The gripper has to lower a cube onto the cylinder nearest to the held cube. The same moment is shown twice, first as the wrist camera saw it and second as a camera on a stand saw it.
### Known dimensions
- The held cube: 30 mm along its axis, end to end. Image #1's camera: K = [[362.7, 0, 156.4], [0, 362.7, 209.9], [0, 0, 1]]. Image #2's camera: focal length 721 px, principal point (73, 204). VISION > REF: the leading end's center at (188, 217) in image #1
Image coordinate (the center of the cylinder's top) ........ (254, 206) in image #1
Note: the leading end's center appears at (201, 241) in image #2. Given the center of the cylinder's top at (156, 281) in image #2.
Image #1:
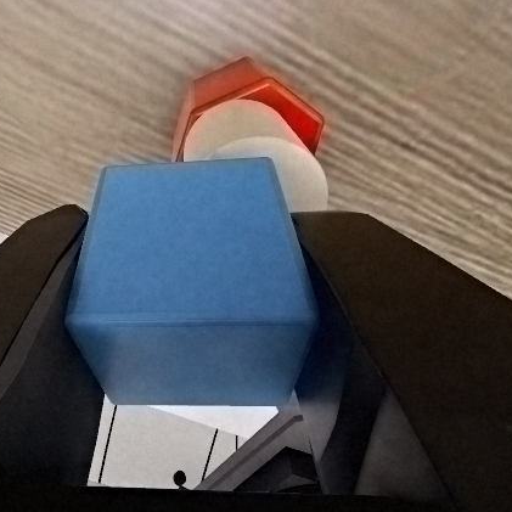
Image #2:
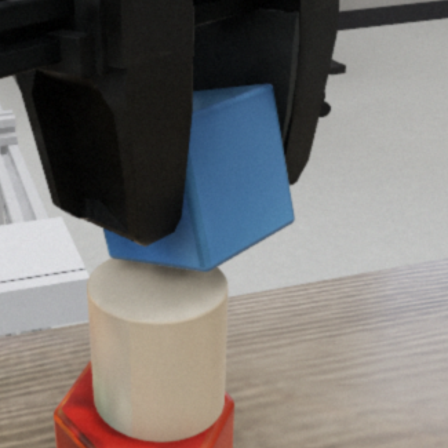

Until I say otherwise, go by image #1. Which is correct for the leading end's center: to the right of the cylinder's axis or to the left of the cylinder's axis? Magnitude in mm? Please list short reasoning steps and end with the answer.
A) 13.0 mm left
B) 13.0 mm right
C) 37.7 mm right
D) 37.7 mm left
Leading end at (188, 217), cylinder at (254, 206)
Gap along the axis ≈ 4.3 mm
Pushed straight on, it lands at (188, 206)
Its miss has a component of 65.0 px to the left
Scale that way ≈ 4.99 px/mm
Offset = 65.0 / 4.99 = 13.0 mm
=> A
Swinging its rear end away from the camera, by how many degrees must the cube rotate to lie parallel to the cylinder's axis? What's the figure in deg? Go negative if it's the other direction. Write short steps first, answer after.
If it were straight, the cube would be seen about 31° from end-on
It's seen about 46° from end-on
Its rear end leans 46 - 31 = 15° further from the camera, so its leading end points nearer to the camera
=> -15
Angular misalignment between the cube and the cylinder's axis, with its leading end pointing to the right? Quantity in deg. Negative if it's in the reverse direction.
2
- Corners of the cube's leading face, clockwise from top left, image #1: (99, 164), (274, 152), (259, 259), (127, 264)
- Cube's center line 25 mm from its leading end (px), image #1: (192, 340)
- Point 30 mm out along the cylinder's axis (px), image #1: (291, 318)
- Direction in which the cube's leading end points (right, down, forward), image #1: [0.04, -0.70, 0.71]
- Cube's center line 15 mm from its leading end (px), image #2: (187, 173)
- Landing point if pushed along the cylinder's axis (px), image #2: (200, 258)
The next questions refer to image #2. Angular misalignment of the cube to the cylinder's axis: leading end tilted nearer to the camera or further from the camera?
Nearer
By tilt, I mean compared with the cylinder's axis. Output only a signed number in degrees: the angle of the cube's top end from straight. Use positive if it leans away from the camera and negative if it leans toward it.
10
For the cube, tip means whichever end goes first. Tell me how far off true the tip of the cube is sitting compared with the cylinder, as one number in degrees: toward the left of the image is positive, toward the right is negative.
-11°
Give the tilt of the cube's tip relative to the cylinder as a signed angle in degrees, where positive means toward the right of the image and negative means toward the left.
+11°
